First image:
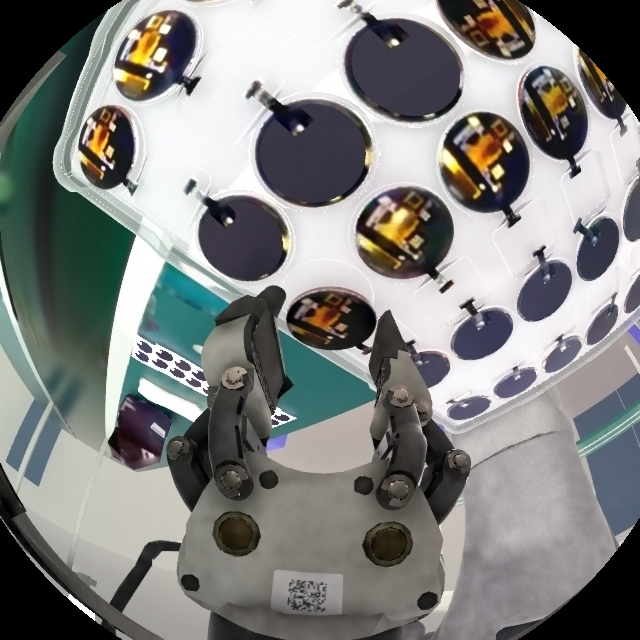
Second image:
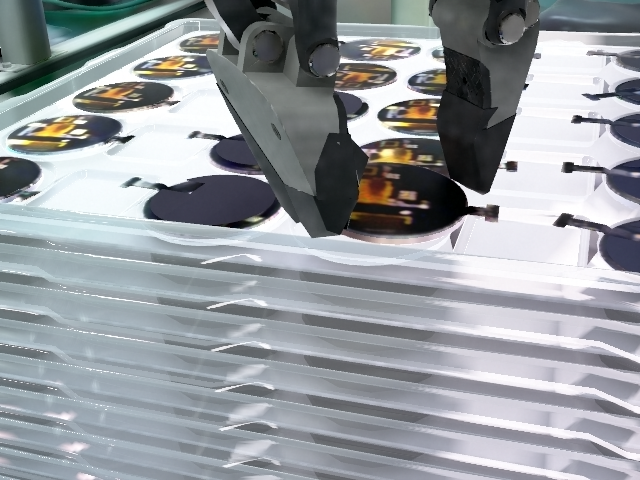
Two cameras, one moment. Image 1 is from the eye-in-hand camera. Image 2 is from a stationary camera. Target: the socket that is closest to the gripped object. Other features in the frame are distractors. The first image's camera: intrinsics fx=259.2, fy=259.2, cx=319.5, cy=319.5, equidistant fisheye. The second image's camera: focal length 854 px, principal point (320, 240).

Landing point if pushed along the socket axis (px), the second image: (388, 225)
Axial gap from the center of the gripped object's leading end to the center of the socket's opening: 6.7 mm

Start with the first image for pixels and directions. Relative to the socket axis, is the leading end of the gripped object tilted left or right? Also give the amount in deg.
Left, 1°

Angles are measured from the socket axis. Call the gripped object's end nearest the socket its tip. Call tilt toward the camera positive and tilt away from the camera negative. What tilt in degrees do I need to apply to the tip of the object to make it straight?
-6°

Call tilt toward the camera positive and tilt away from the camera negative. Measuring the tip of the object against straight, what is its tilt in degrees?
+6°
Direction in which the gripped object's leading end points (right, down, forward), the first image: [0.05, -0.74, 0.66]
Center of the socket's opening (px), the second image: (371, 220)

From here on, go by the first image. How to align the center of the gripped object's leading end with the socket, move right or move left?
Left
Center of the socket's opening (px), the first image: (326, 302)
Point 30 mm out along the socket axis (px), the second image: (369, 125)
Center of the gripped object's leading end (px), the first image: (331, 319)
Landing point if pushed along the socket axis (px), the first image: (331, 311)
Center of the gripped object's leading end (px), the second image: (388, 205)
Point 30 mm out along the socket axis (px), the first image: (322, 345)

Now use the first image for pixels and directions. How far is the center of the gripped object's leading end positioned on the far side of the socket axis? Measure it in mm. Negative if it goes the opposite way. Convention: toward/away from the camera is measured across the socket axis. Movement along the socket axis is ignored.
6.0

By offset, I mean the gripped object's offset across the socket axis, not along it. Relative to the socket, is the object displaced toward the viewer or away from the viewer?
Away from the viewer
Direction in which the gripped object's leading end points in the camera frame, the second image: [-0.01, 0.85, 0.52]
